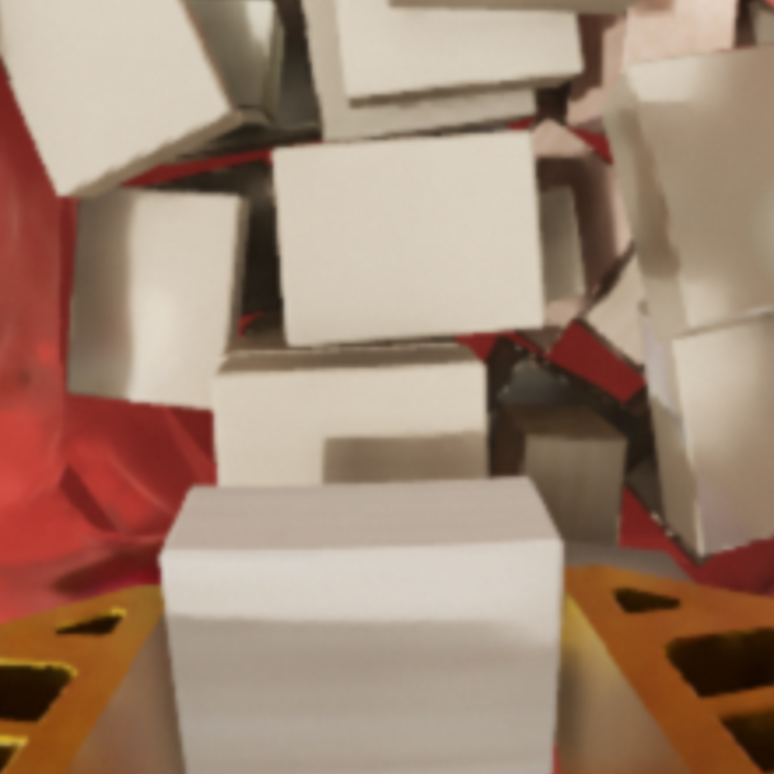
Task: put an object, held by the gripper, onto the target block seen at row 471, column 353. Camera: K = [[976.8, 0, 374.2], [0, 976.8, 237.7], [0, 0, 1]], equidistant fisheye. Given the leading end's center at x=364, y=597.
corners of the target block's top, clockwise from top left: x=208, y=372, x=487, y=361, x=491, y=560, x=223, y=572
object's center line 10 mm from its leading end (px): x=365, y=643
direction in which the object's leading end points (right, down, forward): [-0.02, -0.10, 0.99]
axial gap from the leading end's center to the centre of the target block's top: 24.7 mm
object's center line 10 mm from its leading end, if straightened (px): x=366, y=636
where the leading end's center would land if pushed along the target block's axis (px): x=360, y=525

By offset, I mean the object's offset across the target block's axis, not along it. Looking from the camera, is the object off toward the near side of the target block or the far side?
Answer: Far side

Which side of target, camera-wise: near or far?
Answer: Far.

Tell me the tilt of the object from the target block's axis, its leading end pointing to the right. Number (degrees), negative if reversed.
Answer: 1

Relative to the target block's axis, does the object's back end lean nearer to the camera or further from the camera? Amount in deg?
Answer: 4° further

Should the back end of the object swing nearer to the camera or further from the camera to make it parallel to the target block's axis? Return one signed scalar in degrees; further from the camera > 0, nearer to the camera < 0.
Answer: -4

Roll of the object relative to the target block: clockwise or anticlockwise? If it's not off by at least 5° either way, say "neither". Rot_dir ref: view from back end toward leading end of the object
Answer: neither
